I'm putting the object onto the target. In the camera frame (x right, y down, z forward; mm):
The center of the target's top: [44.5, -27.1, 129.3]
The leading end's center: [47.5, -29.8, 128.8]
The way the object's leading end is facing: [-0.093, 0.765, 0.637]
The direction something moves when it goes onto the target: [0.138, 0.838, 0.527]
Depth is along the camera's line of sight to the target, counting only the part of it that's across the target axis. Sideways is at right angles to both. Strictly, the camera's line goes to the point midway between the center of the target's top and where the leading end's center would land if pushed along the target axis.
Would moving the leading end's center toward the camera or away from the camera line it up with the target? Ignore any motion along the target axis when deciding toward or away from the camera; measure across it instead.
toward
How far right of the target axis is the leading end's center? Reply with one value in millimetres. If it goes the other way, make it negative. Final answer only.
3
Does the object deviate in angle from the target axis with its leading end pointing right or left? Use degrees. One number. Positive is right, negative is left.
-15
